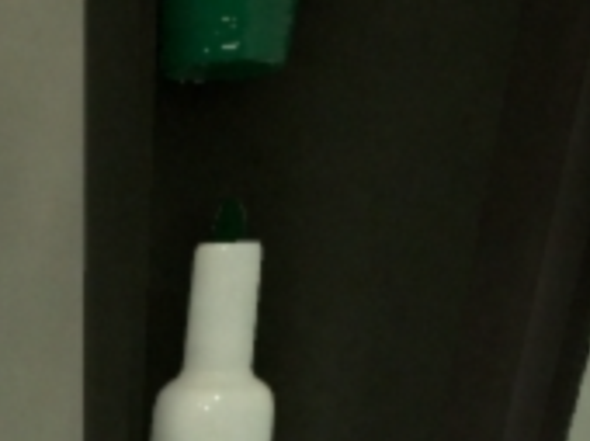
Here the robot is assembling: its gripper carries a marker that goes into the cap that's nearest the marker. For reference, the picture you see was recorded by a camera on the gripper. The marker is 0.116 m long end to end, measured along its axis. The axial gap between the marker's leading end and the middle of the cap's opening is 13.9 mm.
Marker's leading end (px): x=232, y=199
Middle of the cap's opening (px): x=222, y=71
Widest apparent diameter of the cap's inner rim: 109 px
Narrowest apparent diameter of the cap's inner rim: 18 px
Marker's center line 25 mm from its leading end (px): x=213, y=404
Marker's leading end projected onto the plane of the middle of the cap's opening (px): x=246, y=65
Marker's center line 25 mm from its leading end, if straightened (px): x=211, y=403

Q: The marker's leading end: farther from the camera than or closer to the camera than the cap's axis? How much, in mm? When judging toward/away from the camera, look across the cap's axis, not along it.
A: Hard to tell from this view: somewhere between 4.0 mm closer and 7.0 mm farther. I'd look again from closer, or from another side.
